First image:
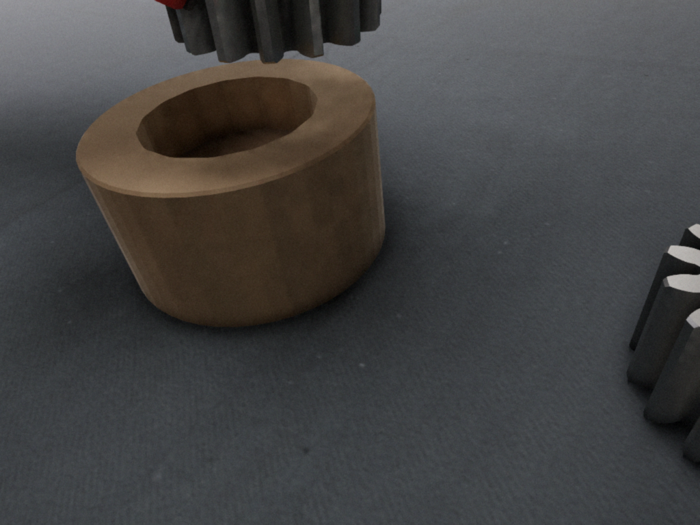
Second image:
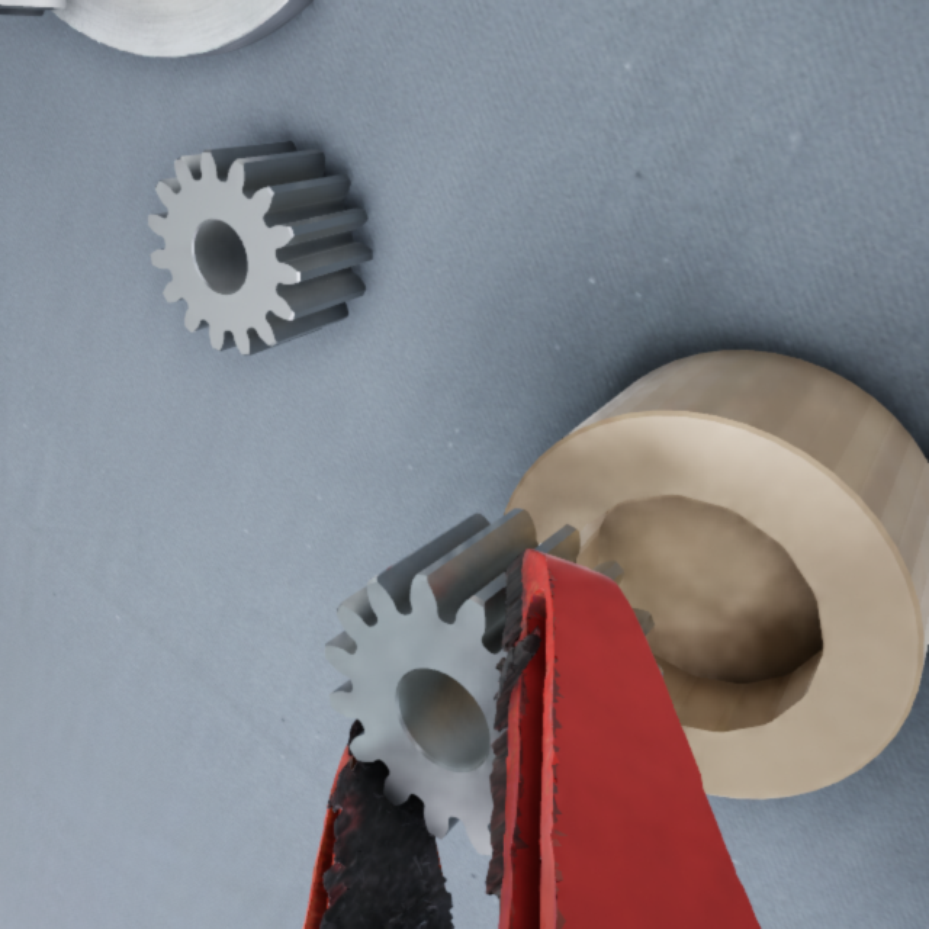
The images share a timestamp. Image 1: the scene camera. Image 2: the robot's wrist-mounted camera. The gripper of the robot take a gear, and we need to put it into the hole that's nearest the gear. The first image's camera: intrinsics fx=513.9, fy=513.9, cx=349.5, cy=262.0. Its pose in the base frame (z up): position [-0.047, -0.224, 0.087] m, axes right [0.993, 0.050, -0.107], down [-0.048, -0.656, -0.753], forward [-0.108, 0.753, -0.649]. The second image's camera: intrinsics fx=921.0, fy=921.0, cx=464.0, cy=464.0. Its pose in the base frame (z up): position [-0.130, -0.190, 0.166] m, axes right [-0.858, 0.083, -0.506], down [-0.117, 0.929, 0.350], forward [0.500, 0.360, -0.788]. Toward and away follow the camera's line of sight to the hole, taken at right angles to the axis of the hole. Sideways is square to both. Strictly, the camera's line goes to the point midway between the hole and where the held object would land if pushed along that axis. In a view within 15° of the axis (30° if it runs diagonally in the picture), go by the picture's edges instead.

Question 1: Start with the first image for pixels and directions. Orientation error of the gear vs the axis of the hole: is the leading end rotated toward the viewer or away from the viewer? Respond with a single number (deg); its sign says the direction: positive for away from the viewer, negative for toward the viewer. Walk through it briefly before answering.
If it were straight, the gear would be seen about 75° from end-on
It's seen about 73° from end-on
Its back end leans 75 - 73 = 2° toward the viewer, so its leading end points away from the viewer
So: +2
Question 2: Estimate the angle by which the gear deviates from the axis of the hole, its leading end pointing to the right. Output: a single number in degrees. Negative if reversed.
-3
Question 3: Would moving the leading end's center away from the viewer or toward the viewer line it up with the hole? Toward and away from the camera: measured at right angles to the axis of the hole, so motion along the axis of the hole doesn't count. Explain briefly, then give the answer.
The first image: leading end at (279, 24), hole at (227, 112)
The second image: leading end at (535, 634), hole at (683, 617)
Let g be the gap along the axis, d the offset away from the first image's camera, and s the offset to the right in the first image
s ≈ 15.5 mm
In the first image it looks 14.7 mm out along the axis: 0.93 g + 0.38 d - 0.02 s = 14.7
In the second image it looks -17.0 mm across the axis (right is positive): 0.68 d - 0.73 s = -17.0
Solving: g = 19.6 mm, d = -8.4 mm
So: away
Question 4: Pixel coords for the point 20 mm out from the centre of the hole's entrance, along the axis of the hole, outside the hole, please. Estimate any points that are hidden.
(203, 24)
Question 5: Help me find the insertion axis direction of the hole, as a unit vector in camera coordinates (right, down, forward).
[0.11, 0.75, 0.65]
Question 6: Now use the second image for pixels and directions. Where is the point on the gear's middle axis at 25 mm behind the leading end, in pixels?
(442, 719)
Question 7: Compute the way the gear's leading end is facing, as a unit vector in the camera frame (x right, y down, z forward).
[0.56, -0.31, 0.77]
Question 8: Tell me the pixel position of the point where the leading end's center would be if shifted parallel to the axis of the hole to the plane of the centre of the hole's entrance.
(586, 578)
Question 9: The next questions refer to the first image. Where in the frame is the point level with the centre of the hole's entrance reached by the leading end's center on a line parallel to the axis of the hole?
(296, 113)
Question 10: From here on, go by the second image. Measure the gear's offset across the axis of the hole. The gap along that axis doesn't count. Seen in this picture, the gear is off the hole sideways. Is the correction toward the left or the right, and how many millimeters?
Toward the right, 16.5 mm
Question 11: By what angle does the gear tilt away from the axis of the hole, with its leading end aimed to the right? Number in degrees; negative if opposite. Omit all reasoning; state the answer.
+4
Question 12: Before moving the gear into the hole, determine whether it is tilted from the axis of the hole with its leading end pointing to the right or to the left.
right
